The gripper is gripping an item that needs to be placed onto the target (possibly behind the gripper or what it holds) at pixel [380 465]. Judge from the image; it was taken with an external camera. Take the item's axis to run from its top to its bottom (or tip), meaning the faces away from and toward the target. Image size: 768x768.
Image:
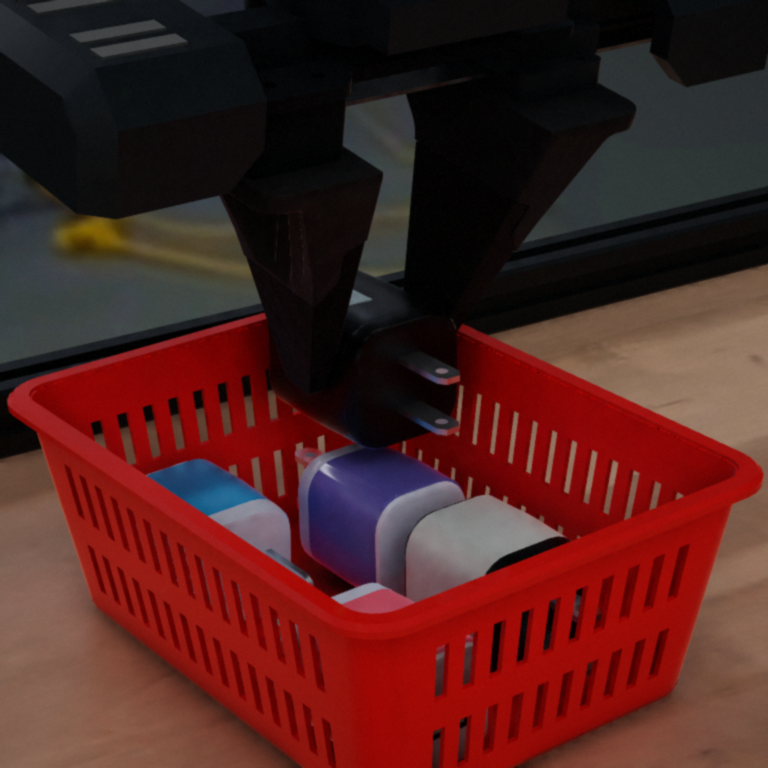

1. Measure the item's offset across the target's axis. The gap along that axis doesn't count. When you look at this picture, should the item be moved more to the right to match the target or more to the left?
right

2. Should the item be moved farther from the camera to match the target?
No
